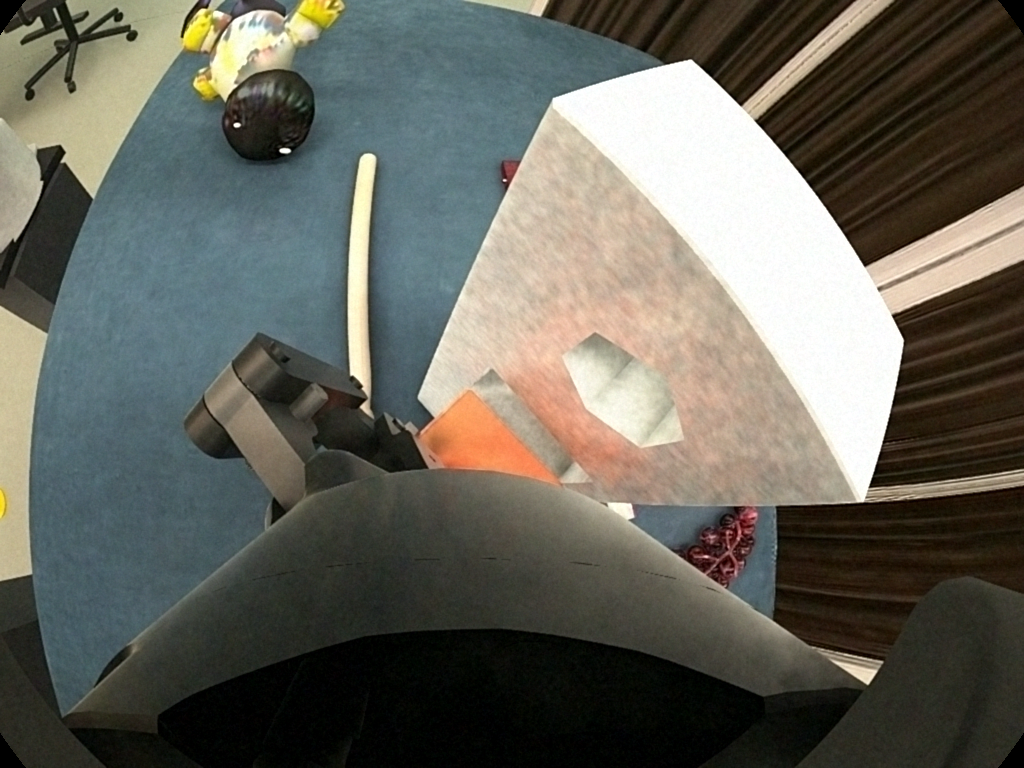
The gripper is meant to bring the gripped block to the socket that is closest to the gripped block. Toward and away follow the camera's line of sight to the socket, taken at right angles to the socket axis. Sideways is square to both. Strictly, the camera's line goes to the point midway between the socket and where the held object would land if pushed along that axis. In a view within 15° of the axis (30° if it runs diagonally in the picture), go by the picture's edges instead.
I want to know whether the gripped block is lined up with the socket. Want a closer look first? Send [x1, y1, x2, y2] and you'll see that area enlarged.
[390, 290, 640, 540]
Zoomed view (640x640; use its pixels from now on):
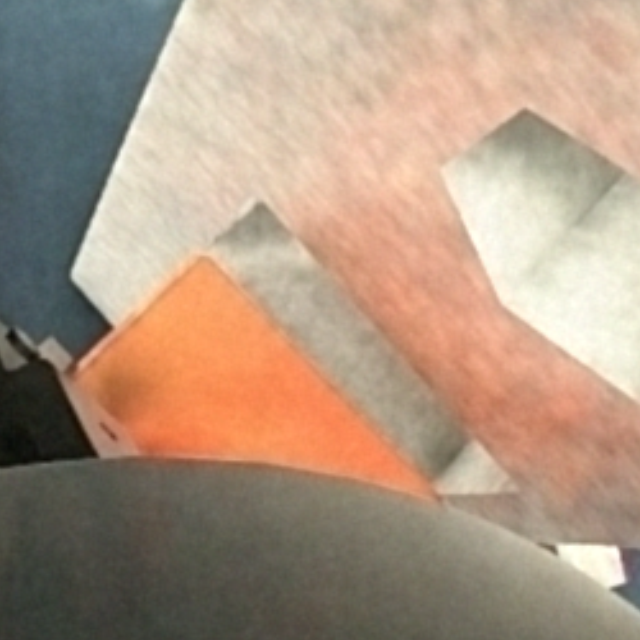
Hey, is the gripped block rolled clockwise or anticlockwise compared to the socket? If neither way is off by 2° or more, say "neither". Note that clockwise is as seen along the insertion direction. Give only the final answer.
clockwise
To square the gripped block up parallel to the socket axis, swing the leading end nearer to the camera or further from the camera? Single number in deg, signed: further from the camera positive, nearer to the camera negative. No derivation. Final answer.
14
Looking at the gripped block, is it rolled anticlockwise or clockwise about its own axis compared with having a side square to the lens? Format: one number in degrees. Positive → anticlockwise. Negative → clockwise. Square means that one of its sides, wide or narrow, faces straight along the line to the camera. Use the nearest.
-11
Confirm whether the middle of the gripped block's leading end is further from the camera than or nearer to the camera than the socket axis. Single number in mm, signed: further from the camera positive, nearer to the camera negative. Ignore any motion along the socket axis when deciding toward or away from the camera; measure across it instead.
-4.6
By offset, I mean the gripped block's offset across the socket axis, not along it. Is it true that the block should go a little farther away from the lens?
Yes
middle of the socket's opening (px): (349, 362)
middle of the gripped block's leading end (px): (328, 381)
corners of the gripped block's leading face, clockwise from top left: (196, 249), (209, 247), (480, 530), (420, 482)
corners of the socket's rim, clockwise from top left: (255, 192), (522, 492), (422, 494), (202, 250)
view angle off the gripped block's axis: 87°
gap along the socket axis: 6.2 mm
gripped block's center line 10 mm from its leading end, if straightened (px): (284, 423)
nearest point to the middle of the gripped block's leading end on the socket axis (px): (323, 387)
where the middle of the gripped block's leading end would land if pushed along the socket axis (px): (354, 355)
